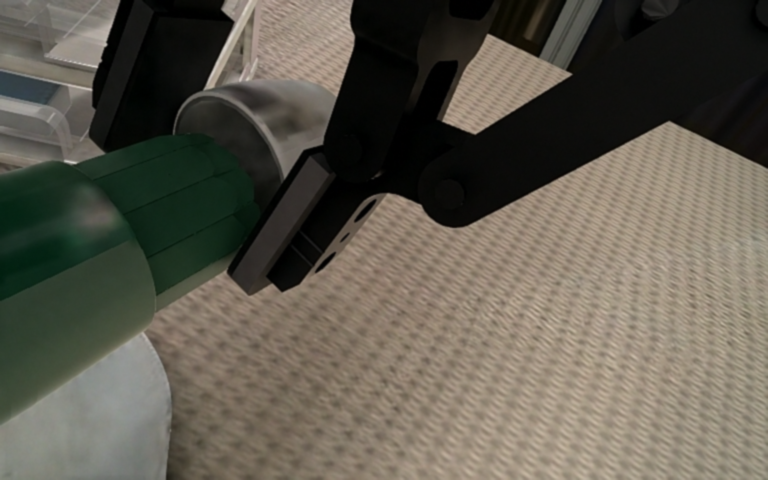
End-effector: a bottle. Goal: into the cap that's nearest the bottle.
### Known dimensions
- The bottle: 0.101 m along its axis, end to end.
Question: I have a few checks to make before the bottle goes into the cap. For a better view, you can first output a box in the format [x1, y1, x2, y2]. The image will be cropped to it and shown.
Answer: [0, 0, 450, 450]
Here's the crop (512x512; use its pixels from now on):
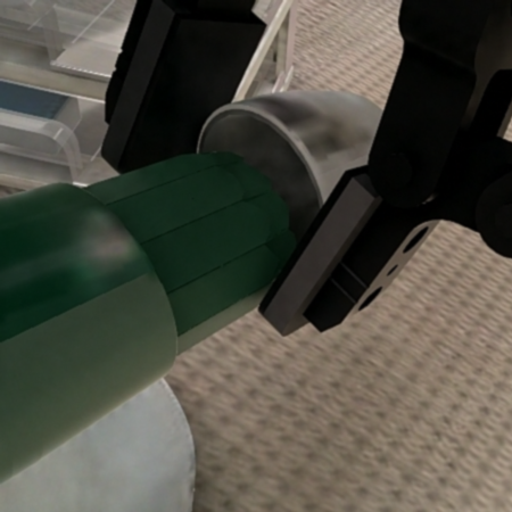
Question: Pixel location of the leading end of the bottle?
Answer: [244, 220]
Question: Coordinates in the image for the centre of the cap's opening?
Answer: [259, 198]
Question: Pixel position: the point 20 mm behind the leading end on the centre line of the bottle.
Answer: [162, 259]
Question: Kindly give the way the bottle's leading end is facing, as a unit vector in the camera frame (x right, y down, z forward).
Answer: [0.54, -0.41, 0.73]
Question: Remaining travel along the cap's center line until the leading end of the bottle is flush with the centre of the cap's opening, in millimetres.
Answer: 3.5 mm
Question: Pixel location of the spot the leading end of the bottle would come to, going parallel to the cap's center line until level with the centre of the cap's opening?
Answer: [257, 215]
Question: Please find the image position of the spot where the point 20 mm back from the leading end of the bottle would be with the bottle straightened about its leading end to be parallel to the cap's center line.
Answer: [162, 259]
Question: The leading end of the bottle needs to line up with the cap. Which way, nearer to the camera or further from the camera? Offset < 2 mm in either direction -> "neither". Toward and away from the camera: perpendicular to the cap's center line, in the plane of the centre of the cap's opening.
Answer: nearer
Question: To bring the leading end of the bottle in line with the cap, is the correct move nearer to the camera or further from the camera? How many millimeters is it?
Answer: 3.3 mm nearer
